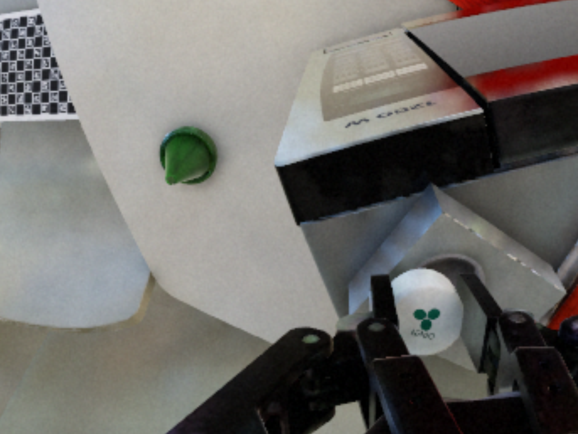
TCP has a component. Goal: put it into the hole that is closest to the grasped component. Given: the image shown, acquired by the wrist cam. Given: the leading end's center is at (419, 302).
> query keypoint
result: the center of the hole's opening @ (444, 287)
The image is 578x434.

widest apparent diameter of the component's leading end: 75 px
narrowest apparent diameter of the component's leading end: 66 px
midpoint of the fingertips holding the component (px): (421, 298)
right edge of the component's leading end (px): (454, 291)
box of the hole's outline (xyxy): [408, 257, 480, 314]
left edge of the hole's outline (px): (409, 296)
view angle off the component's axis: 27°
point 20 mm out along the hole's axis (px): (454, 320)
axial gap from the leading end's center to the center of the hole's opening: 8.8 mm
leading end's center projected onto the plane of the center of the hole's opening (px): (416, 288)
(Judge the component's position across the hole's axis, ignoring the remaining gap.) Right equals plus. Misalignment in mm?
-11.7 mm
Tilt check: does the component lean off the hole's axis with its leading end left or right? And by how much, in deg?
4° left
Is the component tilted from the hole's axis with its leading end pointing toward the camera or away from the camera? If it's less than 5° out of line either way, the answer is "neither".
away
